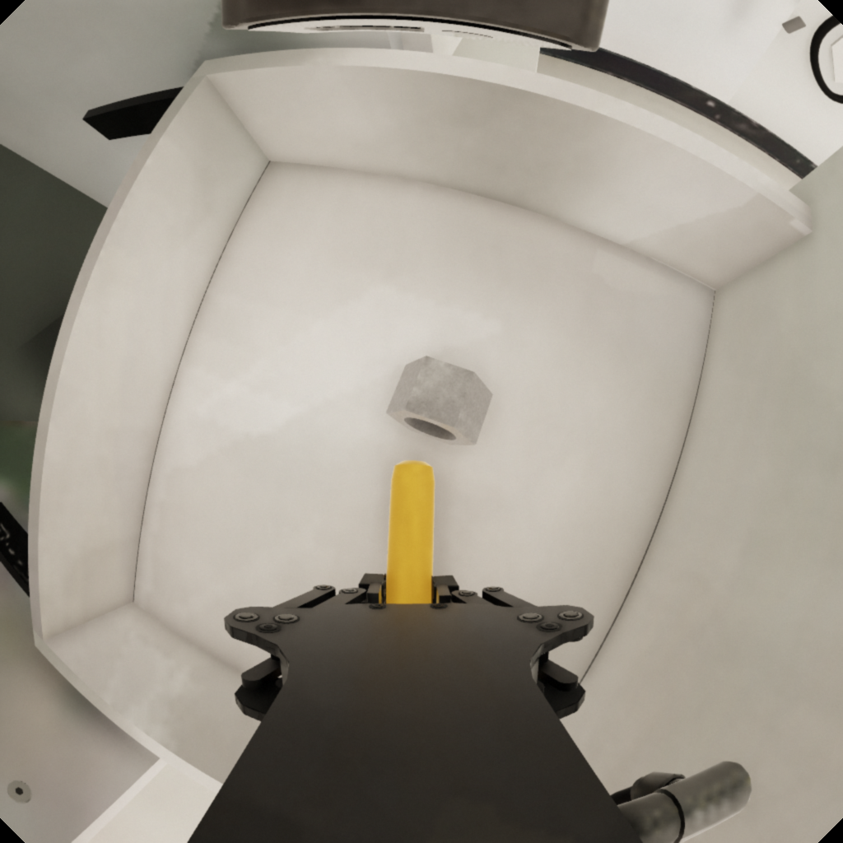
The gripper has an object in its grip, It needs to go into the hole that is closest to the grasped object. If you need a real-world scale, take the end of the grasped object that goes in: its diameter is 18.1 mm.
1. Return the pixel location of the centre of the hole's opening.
(430, 429)
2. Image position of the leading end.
(413, 462)
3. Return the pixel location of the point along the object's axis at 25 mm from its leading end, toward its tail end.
(411, 522)
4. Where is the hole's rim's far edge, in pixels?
(427, 434)
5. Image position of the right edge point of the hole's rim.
(455, 439)
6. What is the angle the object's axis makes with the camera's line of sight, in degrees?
82 degrees
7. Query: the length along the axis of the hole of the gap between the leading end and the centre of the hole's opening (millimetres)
14.2 mm
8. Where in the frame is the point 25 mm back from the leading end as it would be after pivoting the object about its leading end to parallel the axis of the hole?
(392, 518)
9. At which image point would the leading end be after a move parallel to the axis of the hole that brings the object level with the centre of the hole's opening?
(425, 430)
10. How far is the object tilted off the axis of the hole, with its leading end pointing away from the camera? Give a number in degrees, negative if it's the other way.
1
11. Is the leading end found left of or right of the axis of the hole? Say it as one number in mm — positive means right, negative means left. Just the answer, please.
-1.4
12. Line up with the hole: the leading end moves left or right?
Right
